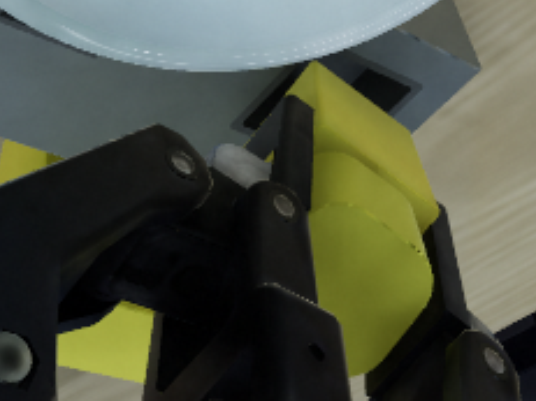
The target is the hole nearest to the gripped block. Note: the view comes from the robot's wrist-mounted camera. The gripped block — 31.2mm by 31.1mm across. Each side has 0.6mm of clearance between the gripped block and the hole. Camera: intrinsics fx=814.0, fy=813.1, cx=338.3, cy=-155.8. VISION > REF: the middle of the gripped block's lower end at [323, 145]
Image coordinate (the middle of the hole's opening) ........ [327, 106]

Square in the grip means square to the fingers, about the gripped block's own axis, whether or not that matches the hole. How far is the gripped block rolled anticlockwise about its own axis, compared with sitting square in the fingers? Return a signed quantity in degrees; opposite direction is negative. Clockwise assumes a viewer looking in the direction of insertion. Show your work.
Across its leading end, its midline runs from [284, 194] to [363, 95]
Square in the fingers, that would run from [284, 194] to [363, 95]
So it's rolled about 0°
Answer: 0
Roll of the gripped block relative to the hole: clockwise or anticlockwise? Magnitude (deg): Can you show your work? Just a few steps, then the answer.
Across its leading end, its midline runs from [284, 194] to [363, 95]
Matched to the hole, that would run from [287, 196] to [360, 93]
So it's rolled about 3° clockwise
Answer: 3 deg clockwise
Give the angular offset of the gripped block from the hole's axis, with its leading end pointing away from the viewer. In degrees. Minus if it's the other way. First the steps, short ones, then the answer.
If it were straight, the gripped block would be seen about 53° from end-on
It's seen about 24° from end-on
Its back end leans 53 - 24 = 29° toward the viewer, so its leading end points away from the viewer
Answer: 29
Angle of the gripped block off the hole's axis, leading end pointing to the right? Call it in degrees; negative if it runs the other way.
1
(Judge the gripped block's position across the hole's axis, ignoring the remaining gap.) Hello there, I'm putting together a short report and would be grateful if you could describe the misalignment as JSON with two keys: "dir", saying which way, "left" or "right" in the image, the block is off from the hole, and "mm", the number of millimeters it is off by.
{"dir": "left", "mm": 2.8}
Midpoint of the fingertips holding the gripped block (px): [341, 179]
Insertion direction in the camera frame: [-0.17, -0.52, 0.83]
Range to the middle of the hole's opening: 22.2 cm
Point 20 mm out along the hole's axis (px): [340, 172]
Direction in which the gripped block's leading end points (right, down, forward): [-0.08, -0.07, 0.99]
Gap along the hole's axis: 12.4 mm
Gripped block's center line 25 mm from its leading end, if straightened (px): [341, 239]
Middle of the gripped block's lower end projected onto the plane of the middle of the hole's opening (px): [316, 105]
